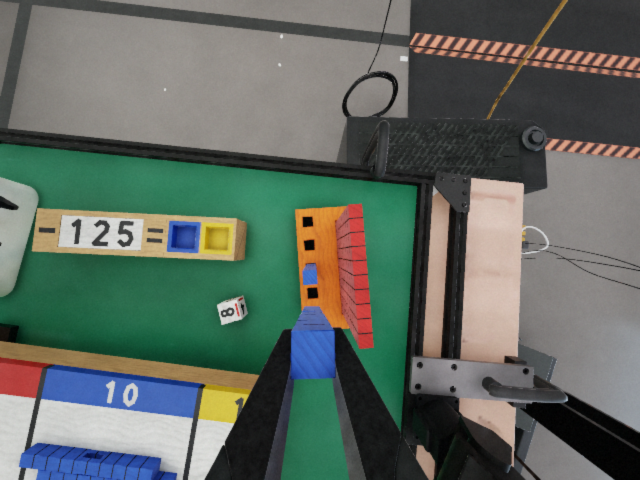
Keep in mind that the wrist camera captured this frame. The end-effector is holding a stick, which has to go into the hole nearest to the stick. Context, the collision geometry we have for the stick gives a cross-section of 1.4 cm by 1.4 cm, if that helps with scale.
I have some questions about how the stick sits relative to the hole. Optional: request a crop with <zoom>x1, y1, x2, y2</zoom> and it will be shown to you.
<zoom>260, 250, 360, 350</zoom>
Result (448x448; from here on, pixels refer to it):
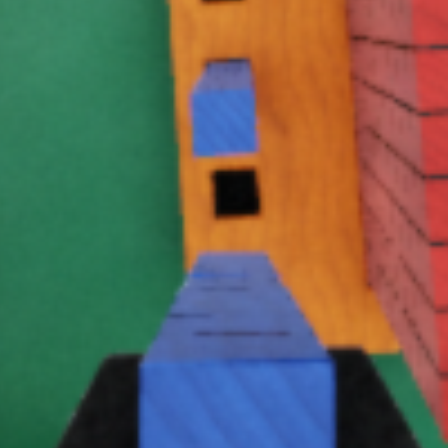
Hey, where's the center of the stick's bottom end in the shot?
x=232, y=286
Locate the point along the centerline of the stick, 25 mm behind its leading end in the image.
x=232, y=299
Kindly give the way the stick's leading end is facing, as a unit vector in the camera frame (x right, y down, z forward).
[-0.04, 0.24, 0.97]
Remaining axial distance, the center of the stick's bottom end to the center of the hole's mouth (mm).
Can't tell exactly from nearly end-on: about 109 to 144 mm. A side view would help.
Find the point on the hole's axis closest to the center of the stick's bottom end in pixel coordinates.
x=232, y=300
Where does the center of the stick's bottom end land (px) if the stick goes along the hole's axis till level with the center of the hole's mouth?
x=235, y=184
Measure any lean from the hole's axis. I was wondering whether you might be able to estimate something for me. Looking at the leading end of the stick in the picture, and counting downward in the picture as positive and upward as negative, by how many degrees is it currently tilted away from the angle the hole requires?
+10°
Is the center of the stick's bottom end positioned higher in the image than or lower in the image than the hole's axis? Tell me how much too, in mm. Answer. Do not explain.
2.8 mm higher
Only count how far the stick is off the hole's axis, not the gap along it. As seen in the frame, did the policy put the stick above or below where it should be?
Above
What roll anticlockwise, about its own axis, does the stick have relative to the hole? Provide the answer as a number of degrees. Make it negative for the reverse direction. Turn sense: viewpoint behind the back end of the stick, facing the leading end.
-4
